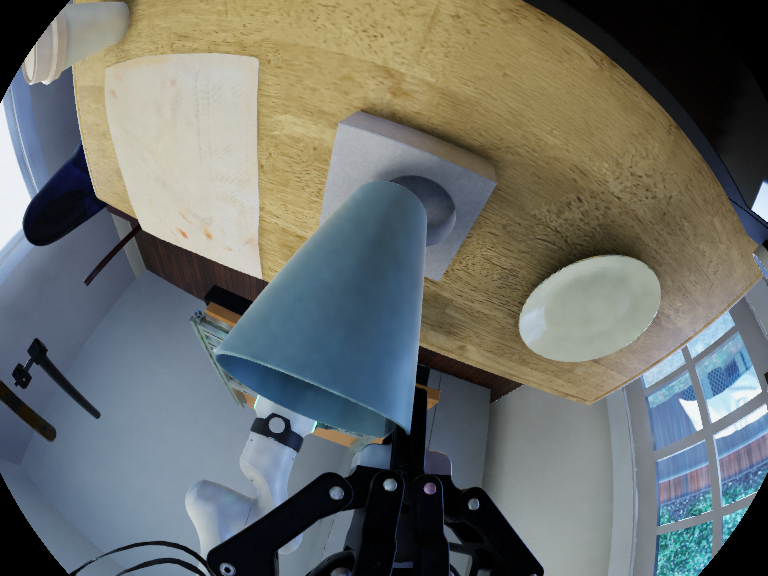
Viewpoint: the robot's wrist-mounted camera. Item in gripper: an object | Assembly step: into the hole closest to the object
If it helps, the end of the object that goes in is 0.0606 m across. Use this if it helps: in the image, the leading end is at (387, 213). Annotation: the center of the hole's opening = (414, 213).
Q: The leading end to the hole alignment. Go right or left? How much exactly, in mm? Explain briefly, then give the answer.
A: Leading end at (387, 213), hole at (414, 213)
Gap along the axis ≈ 23.5 mm
Pushed straight in, it lands at (395, 197)
Its miss has a component of 23.6 px left
Scale that way ≈ 1.39 px/mm
Offset = 23.6 / 1.39 = 17.0 mm
Final answer: right, 17.0 mm

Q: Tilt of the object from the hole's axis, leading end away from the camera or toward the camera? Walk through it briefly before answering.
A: Leading end at (387, 213)
50 mm back along its center line: (363, 269)
If it were straight, that would be at (365, 261)
The difference has a component of 8.8 px away from the camera
At about 1.35 px/mm, that's 8.8 / 1.35 = 6.5 mm
Its rear end leans asin(6.5 / 50) = 7° that way, so its leading end points toward the camera
Final answer: toward

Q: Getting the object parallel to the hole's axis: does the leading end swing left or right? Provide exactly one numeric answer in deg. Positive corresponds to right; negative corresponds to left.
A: 0

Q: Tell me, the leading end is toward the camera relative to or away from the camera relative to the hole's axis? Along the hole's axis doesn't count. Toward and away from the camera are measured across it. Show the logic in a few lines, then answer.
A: Leading end at (387, 213), hole at (414, 213)
Gap along the axis ≈ 23.5 mm
Pushed straight in, it lands at (395, 197)
Its miss has a component of 8.1 px toward the camera
Scale that way ≈ 1.18 px/mm
Offset = 8.1 / 1.18 = 6.9 mm
Final answer: toward
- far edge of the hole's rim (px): (401, 244)
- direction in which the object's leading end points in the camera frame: [0.27, -0.77, 0.58]
